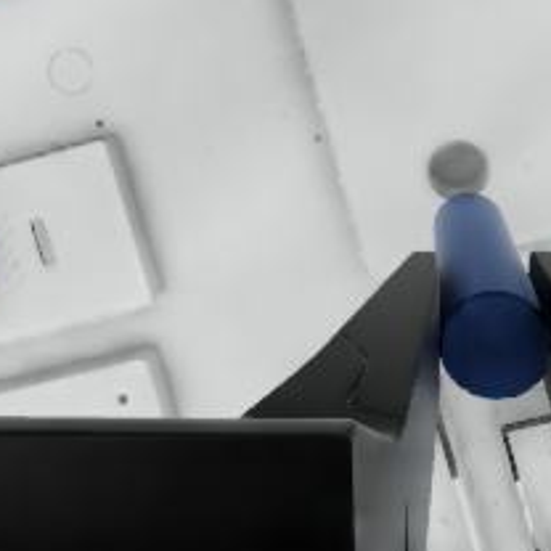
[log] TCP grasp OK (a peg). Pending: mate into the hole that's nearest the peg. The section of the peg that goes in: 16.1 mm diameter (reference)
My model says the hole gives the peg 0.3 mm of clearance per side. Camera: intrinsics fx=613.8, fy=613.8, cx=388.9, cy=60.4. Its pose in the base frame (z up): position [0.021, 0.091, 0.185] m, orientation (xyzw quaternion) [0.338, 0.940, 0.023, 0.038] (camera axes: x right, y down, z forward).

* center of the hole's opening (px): (458, 171)
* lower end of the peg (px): (469, 227)
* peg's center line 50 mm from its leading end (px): (495, 346)
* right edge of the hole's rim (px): (488, 165)
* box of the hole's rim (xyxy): [427, 141, 489, 201]
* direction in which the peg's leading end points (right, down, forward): [0.05, -0.06, 1.00]
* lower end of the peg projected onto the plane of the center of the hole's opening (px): (460, 189)

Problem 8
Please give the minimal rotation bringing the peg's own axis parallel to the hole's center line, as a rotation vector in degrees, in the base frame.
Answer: [0, 0, 0]

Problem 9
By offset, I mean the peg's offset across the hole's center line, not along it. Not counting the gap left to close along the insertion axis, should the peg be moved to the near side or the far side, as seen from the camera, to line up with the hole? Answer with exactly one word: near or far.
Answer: near

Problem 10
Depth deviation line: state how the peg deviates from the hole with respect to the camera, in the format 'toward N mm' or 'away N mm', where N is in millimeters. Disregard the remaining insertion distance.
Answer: away 4.9 mm

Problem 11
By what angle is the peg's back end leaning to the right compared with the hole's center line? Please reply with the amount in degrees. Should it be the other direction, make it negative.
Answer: 0

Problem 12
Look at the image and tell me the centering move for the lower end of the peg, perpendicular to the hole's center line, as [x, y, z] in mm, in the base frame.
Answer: [-2.5, -4.2, 0.0]

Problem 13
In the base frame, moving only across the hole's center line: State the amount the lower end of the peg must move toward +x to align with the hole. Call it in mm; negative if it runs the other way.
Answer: -2.5

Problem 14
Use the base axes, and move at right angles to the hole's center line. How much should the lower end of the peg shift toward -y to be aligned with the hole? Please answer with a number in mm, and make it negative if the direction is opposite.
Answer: 4.2
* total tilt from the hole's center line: 0°
